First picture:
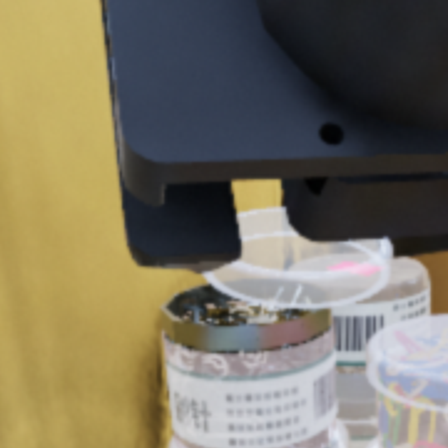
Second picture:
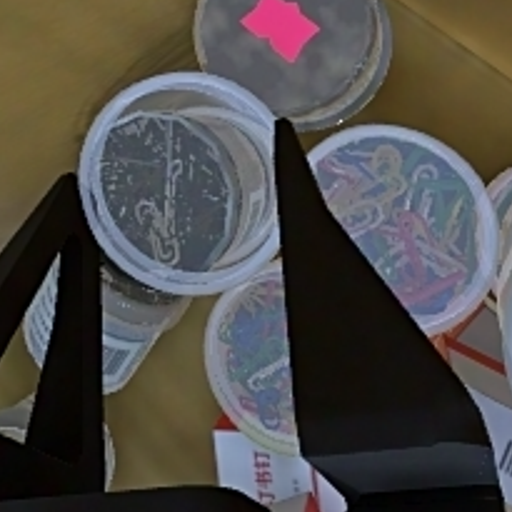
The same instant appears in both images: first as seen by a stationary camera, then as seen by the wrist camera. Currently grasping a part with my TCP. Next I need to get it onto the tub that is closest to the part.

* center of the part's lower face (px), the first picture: (296,266)
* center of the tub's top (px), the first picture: (247,299)
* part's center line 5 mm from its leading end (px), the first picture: (296,250)
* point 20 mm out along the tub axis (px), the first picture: (242,231)
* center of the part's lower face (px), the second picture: (189,178)
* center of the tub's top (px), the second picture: (148,199)
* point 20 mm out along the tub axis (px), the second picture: (116,208)
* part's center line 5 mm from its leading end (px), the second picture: (184,183)
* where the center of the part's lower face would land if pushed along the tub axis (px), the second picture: (198,176)
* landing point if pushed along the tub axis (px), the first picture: (297,291)

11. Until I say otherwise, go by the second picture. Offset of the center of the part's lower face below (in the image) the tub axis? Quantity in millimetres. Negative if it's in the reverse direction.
-2.7

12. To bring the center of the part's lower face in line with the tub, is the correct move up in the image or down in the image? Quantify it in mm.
down, 2.7 mm

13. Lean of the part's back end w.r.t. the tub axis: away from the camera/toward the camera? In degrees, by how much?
toward, 1°

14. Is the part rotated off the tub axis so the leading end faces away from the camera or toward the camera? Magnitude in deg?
away, 1°

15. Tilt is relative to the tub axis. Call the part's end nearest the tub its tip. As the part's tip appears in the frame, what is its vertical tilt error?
Tip tilted up

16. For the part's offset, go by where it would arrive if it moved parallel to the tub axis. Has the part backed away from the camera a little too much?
No

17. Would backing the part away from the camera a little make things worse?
No

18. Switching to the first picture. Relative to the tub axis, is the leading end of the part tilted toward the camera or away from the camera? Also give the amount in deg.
away, 10°

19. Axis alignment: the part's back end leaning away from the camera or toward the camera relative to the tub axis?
toward
